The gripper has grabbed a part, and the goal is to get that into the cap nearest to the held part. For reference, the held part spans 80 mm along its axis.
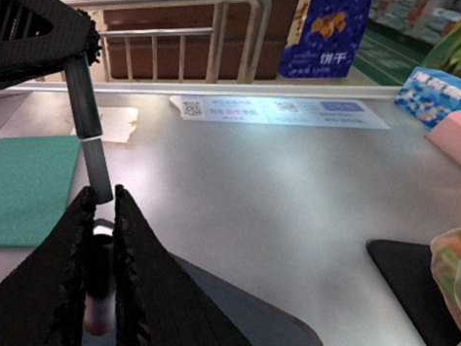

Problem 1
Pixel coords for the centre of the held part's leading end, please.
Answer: [103, 201]
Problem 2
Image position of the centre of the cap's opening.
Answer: [101, 239]
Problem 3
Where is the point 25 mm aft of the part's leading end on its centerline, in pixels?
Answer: [90, 135]
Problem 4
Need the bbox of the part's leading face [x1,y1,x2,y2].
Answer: [93, 197, 113, 204]
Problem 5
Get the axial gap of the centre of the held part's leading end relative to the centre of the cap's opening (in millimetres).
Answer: 11.8
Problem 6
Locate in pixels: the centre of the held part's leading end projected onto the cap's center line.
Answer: [103, 203]
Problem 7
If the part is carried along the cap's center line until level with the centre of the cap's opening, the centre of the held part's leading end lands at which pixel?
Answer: [102, 235]
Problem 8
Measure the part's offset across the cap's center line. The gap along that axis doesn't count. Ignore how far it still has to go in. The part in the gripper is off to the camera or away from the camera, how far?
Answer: Away from the camera, 3.6 mm.
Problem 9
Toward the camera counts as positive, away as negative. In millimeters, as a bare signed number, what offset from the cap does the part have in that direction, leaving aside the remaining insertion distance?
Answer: -3.6
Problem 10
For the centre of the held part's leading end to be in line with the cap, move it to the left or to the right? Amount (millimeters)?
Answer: 0.2 mm left
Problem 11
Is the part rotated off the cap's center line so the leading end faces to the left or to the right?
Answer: Right
